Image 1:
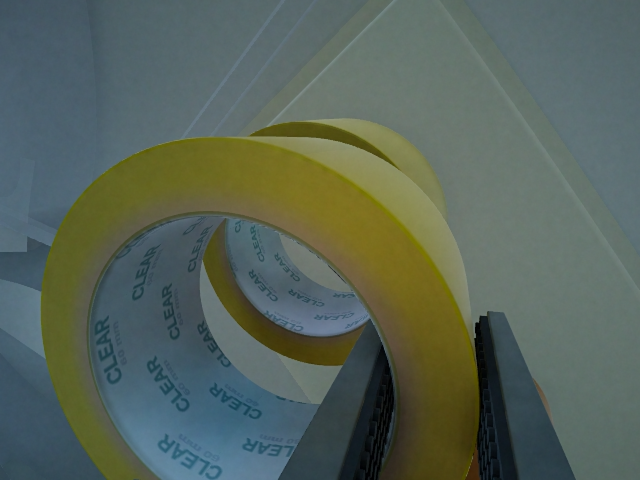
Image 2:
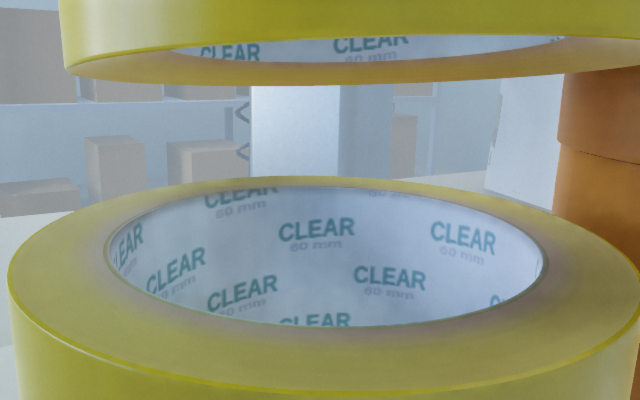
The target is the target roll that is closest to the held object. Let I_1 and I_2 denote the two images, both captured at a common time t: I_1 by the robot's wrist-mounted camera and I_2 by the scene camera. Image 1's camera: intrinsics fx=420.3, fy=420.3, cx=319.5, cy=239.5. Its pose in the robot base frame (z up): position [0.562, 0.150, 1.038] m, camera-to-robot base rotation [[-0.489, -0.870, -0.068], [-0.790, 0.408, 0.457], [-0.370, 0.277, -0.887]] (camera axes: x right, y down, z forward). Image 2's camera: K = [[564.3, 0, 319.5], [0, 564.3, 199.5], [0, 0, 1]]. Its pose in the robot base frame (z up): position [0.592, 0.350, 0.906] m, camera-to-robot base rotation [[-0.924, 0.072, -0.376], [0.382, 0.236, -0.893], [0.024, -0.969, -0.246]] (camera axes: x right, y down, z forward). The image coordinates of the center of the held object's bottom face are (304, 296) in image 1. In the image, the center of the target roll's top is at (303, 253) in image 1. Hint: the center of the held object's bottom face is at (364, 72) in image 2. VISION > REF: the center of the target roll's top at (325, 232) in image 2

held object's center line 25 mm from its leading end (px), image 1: (279, 323)
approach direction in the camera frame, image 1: [0.37, -0.28, 0.89]
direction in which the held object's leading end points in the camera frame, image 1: [0.29, -0.23, 0.93]
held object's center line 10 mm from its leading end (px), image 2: (364, 25)
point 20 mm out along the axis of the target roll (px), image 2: (328, 136)
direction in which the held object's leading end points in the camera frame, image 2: [0.02, 0.99, 0.15]
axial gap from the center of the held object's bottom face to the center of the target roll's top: 32 mm
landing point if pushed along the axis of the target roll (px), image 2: (358, 215)
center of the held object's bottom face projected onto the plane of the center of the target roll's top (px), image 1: (333, 268)

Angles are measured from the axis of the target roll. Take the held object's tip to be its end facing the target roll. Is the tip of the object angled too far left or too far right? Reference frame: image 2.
Too far right

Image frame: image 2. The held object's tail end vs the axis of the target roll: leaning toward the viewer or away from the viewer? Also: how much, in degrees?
5 degrees away

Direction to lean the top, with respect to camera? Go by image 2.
Toward the camera.

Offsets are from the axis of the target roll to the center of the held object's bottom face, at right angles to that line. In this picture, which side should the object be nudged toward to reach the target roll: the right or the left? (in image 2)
It should be nudged toward the left.

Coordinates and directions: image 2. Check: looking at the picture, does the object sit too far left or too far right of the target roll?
Too far right

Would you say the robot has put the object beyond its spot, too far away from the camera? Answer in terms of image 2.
Yes

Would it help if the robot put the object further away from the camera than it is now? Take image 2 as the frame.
No

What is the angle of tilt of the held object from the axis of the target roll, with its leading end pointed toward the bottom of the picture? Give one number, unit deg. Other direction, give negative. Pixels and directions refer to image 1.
4

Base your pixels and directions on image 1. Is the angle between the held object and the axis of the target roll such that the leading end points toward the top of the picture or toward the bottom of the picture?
down
